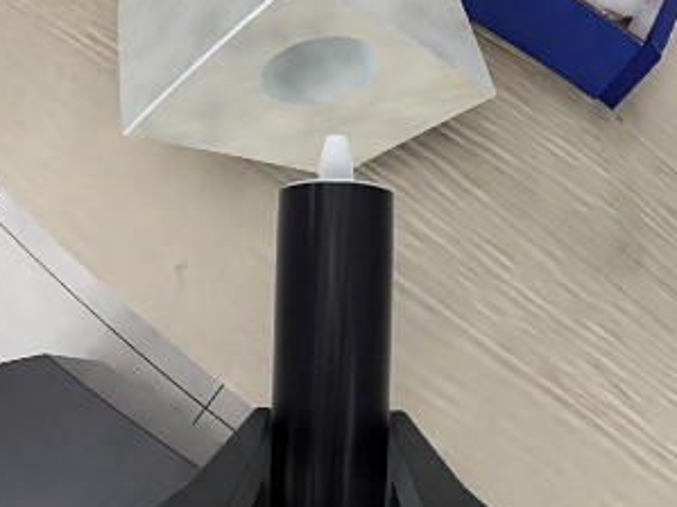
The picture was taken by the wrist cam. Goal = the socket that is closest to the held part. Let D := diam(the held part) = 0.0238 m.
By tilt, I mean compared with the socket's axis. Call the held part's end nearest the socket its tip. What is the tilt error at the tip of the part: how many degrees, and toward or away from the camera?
7° toward the camera

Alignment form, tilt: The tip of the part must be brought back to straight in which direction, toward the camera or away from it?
The tip must be brought back 7° away from the camera.

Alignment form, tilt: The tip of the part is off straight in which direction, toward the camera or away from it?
The tip is off straight by 7° toward the camera.

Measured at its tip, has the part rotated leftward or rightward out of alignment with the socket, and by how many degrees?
Rightward, 13°
